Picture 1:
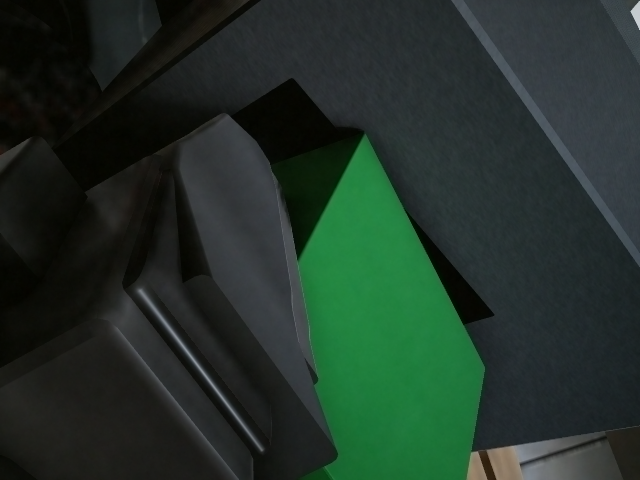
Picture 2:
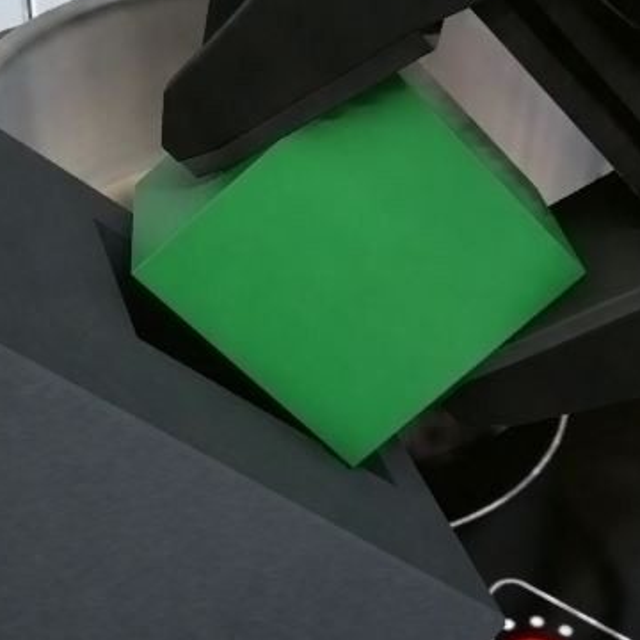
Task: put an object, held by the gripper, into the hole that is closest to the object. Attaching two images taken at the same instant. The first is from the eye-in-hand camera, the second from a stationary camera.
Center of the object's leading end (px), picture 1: x=339, y=281
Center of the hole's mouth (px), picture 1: x=312, y=245
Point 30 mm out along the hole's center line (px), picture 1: x=228, y=433
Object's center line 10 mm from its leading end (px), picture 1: x=318, y=331
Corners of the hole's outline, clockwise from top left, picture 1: x=135, y=176, x=292, y=77, x=495, y=315, x=327, y=363
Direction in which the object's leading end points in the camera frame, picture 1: [0.28, -0.57, 0.77]
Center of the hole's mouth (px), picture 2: x=244, y=352
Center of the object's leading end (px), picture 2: x=241, y=324
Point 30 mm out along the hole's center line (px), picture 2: x=396, y=174
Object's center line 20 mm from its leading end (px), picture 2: x=360, y=219
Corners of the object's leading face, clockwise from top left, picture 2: x=133, y=184, x=332, y=364, x=353, y=469, x=129, y=274
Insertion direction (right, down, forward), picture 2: [-0.65, 0.75, 0.14]
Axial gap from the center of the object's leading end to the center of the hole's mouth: 3.7 mm
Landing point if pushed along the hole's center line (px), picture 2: x=222, y=346
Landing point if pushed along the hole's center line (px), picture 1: x=347, y=261
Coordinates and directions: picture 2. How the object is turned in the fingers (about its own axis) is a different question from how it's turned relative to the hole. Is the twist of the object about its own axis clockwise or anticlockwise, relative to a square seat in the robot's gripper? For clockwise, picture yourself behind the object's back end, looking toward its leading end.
Clockwise
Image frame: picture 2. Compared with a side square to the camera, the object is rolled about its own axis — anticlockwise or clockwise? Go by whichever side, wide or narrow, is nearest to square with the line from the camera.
Anticlockwise
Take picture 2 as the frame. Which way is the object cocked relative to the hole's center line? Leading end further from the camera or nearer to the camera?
Further
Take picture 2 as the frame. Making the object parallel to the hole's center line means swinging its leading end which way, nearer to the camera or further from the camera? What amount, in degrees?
2° nearer
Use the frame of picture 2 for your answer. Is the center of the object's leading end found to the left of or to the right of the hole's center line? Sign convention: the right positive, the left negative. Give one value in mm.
-2.6
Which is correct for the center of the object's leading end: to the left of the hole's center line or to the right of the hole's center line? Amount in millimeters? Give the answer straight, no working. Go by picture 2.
2.6 mm left
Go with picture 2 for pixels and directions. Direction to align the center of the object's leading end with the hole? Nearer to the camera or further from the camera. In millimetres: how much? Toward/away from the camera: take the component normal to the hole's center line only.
4.5 mm further
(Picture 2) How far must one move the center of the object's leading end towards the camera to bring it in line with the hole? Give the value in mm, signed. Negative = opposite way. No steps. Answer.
-4.5
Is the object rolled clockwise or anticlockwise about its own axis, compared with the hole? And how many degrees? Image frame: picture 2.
10° clockwise
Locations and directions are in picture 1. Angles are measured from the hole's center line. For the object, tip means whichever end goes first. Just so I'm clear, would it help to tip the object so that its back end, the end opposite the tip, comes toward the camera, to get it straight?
No
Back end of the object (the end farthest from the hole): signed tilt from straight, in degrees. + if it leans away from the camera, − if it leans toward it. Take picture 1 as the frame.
-8°
